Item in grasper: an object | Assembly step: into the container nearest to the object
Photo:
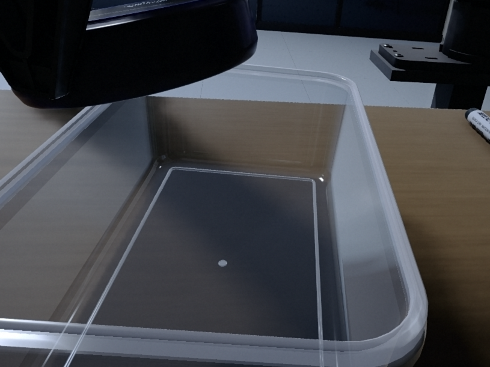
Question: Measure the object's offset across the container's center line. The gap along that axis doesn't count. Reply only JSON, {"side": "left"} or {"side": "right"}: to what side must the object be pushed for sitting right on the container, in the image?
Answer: {"side": "right"}
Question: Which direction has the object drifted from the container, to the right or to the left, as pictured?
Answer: It has drifted to the left.
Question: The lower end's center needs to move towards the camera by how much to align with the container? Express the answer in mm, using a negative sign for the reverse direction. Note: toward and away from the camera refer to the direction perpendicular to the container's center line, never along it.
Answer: -7.2
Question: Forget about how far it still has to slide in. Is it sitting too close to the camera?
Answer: Yes
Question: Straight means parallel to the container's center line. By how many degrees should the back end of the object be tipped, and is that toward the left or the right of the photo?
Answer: 14°, toward the right.
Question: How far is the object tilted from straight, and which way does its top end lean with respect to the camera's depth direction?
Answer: 7 degrees, top end away from the camera
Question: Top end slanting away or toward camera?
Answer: away
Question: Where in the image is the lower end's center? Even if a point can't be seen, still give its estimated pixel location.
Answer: (148, 70)
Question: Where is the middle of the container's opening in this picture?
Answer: (227, 133)
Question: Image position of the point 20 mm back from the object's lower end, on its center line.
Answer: (130, 11)
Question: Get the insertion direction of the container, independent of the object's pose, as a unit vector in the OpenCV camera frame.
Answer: [-0.11, 0.90, 0.43]
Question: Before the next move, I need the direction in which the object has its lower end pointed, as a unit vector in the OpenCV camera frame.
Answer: [0.15, 0.92, 0.37]
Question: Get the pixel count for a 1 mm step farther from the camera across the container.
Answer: 1.1
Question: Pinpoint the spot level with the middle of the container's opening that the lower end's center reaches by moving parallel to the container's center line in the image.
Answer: (151, 142)
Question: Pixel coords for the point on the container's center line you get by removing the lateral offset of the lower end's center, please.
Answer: (229, 66)
